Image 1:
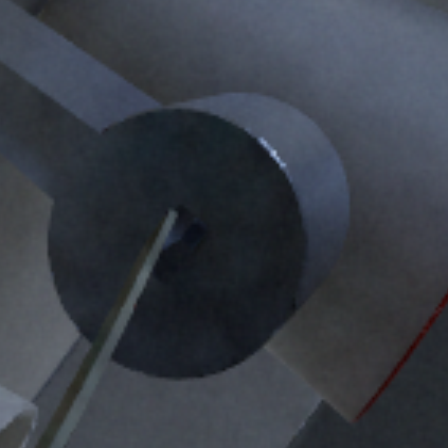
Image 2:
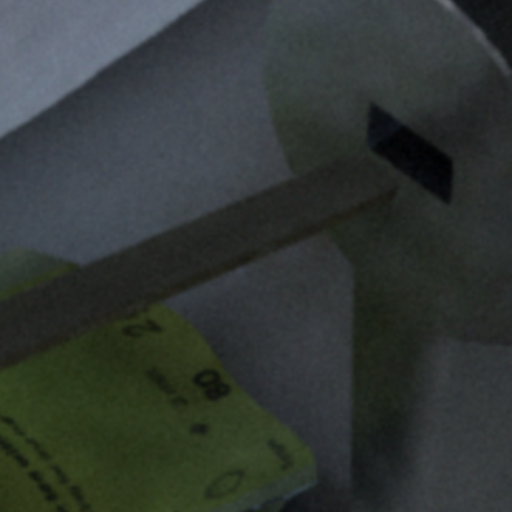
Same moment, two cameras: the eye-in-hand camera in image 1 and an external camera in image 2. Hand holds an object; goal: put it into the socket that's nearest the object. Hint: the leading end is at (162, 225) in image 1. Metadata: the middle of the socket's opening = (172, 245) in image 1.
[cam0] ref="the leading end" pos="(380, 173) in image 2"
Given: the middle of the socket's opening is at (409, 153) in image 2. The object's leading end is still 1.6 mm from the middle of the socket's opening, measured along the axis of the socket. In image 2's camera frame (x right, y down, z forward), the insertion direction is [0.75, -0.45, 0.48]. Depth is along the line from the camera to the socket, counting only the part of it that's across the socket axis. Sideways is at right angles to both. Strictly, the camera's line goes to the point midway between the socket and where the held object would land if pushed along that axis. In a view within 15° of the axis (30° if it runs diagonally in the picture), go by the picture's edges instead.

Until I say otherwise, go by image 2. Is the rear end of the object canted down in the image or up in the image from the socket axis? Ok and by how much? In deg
up, 6 degrees

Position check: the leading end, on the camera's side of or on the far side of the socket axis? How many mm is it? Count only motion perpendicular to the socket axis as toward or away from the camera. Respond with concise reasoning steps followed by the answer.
Image 2: leading end at (380, 173), socket at (409, 153)
Image 1: leading end at (162, 225), socket at (172, 245)
Let g be the gap along the axis, d the offset away from image 2's camera, and s the offset downward in image 2
s ≈ 0.1 mm
In image 2 it looks 3.0 mm out along the axis: 0.84 g + 0.54 d = 3.0
In image 1 it looks -3.0 mm across the axis (down is positive): -0.98 d - 0.22 s = -3.0
Solving: g = 1.6 mm, d = 3.0 mm
So: far side, 3.0 mm

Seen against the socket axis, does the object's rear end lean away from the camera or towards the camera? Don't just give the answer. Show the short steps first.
Leading end at (380, 173)
30 mm back along its center line: (124, 282)
If it were straight, that would be at (112, 337)
The difference has a component of 32.1 px towards the camera
At about 6.11 px/mm, that's 32.1 / 6.11 = 5.3 mm
Its rear end leans asin(5.3 / 30) = 10° that way, so its leading end points away from the camera
So: towards
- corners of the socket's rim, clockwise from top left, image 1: (179, 203), (209, 227), (165, 286), (136, 262)
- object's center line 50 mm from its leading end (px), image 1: (92, 367)
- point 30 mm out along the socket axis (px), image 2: (142, 317)
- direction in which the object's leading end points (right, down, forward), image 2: [0.72, -0.30, 0.62]
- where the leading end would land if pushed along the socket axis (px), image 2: (393, 164)
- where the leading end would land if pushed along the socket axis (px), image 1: (166, 223)

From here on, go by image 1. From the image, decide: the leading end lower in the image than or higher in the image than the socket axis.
higher

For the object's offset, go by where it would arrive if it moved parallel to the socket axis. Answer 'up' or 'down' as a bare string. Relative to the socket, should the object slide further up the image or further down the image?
down
